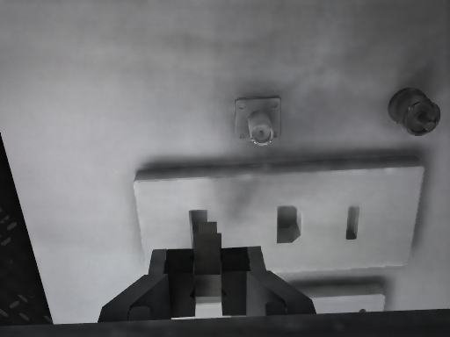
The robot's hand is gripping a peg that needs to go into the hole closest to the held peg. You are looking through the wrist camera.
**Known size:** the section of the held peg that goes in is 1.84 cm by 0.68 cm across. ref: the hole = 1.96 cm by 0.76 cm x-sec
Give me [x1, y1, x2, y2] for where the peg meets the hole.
[130, 180, 260, 310]
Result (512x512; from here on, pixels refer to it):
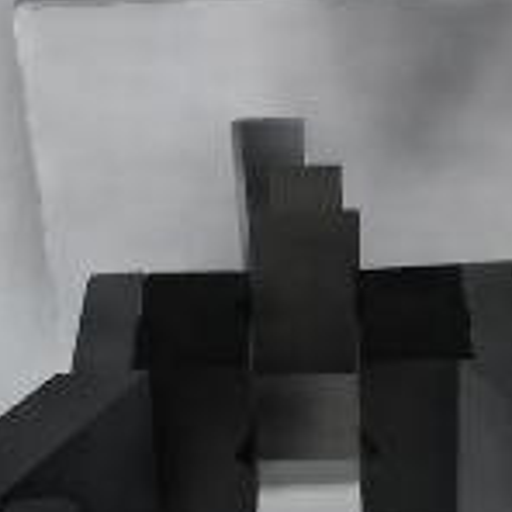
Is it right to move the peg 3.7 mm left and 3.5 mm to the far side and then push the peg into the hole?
No. Twist the peg 2 deg counterclockwise, as seen from its back end. Then make that move, and slide it straight in.
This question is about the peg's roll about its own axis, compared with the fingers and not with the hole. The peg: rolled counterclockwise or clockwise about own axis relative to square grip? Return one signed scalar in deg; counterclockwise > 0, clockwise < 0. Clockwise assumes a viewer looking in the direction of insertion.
-1
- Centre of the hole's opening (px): (272, 197)
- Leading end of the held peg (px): (308, 242)
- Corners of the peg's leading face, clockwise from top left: (271, 165), (341, 164), (343, 315), (276, 316)
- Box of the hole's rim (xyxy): [230, 116, 313, 273]
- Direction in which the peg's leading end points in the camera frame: [-0.03, -0.46, 0.89]
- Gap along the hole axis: 13.0 mm
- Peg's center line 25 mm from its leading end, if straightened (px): (307, 410)
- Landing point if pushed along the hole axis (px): (308, 169)
